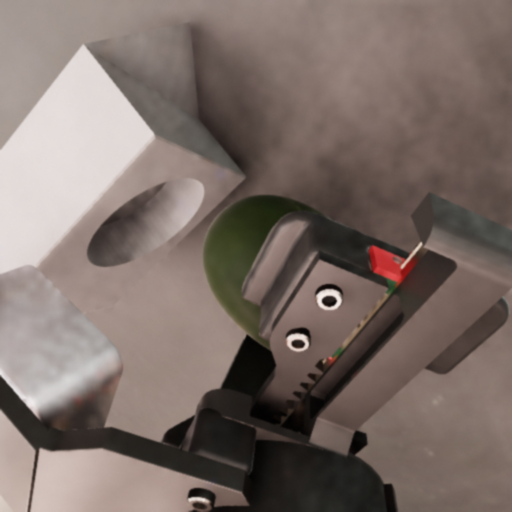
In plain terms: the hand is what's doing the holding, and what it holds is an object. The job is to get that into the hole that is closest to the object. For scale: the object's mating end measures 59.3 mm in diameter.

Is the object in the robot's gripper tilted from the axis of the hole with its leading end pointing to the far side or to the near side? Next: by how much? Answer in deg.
1° to the near side
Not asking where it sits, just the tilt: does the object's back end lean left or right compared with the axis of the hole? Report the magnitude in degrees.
12° right
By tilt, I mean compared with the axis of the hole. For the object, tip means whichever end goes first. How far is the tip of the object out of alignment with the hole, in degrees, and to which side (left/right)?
12 degrees, left
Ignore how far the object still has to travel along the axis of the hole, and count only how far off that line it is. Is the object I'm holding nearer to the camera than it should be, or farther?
It's farther than it should be.
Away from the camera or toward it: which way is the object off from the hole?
away
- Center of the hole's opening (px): [149, 225]
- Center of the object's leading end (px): [217, 219]
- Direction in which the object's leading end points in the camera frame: [-0.77, -0.62, 0.15]
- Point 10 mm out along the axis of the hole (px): [161, 241]
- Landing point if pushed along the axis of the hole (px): [198, 194]
